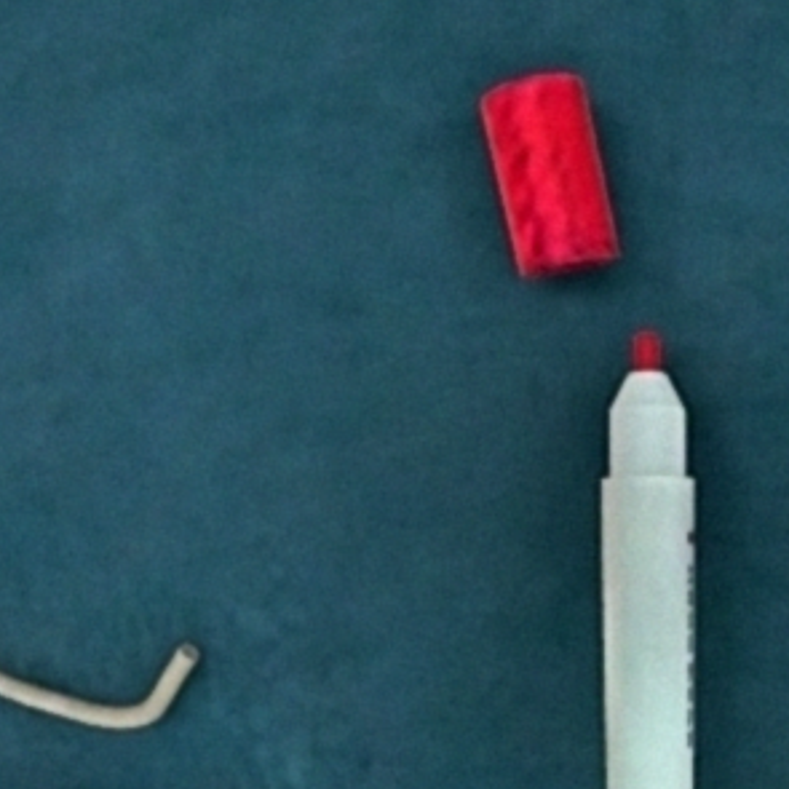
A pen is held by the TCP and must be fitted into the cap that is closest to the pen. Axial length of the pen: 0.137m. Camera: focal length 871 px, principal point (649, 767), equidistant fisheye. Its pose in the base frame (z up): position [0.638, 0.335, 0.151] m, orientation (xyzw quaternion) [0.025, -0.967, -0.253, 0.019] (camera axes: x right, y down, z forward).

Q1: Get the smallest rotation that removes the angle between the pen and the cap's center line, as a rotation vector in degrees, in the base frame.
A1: [-14, -4, 11]

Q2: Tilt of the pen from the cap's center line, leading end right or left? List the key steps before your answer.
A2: Leading end at (646, 332)
50 mm back along its center line: (648, 640)
If it were straight, that would be at (702, 617)
The difference has a component of 56.7 px left
At about 5.96 px/mm, that's 56.7 / 5.96 = 9.5 mm
Its rear end leans asin(9.5 / 50) = 11° that way, so its leading end points right
Final answer: right

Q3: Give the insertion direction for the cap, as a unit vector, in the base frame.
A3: [0.25, -0.97, 0.00]

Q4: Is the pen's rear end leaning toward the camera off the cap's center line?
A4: yes

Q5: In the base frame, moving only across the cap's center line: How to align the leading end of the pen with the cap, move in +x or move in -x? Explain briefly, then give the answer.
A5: Move right ≈ -9.5 mm, along [-0.97, -0.25, -0.02]
Move away from the camera ≈ -0.3 mm, along [0.02, 0.00, -1.00]
x: -9.5 × -0.97 + -0.3 × 0.02 = 9.2 mm
Final answer: +x

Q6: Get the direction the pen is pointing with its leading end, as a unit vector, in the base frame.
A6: [0.06, -0.97, -0.25]

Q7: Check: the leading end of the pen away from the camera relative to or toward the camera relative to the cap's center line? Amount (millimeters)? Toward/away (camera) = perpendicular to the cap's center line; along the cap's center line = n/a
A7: Unclear from this view: somewhere between 10.0 mm toward and 14.0 mm away. I'd look again from closer, or from another side.

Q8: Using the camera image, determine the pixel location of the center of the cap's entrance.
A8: (570, 267)

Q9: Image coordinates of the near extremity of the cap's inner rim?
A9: (568, 264)

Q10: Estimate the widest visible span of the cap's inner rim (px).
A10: 87 px

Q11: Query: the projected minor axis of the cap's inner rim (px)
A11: 6 px

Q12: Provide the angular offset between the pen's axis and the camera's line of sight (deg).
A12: 76 degrees

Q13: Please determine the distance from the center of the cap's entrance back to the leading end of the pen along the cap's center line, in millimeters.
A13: 13.0 mm

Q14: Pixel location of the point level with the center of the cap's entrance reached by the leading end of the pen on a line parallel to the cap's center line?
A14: (630, 255)
